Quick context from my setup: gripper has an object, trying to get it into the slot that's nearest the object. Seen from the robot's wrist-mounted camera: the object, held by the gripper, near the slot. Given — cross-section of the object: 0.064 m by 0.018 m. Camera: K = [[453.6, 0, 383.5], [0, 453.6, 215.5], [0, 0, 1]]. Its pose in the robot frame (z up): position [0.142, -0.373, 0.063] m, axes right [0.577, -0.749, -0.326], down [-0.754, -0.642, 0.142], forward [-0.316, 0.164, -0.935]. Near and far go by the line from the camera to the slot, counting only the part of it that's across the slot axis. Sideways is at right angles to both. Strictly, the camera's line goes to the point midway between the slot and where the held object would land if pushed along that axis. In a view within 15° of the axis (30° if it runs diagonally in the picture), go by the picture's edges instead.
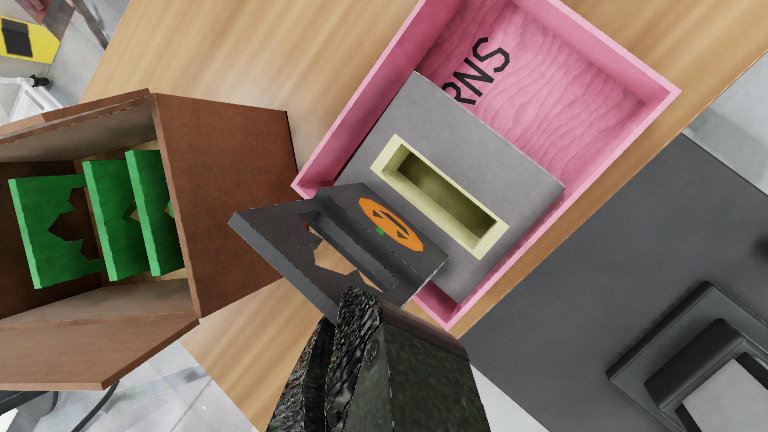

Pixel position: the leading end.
[395, 230]
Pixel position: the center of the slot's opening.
[436, 196]
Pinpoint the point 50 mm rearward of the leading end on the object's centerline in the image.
[361, 246]
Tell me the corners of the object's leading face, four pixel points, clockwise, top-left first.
[362, 181], [449, 256], [429, 279], [345, 206]
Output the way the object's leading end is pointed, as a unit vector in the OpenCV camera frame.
[0.34, -0.12, 0.93]
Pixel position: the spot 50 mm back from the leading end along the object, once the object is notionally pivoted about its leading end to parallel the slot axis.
[362, 248]
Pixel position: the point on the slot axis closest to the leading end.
[436, 196]
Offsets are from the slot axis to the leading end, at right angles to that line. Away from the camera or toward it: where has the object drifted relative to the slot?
Away from it
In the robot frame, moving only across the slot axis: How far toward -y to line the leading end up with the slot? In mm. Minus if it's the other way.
6
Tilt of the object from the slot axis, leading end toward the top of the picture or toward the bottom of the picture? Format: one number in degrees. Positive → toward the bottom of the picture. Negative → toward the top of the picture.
1.3
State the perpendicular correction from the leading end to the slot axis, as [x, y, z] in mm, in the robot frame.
[29.5, -6.0, 0.0]
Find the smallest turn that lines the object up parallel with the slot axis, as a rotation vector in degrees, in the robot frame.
[1, -1, 0]
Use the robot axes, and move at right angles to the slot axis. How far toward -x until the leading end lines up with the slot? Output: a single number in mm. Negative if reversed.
-29
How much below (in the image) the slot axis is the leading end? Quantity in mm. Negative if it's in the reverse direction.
6
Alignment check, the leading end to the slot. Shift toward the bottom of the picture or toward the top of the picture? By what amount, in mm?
Up, 6 mm
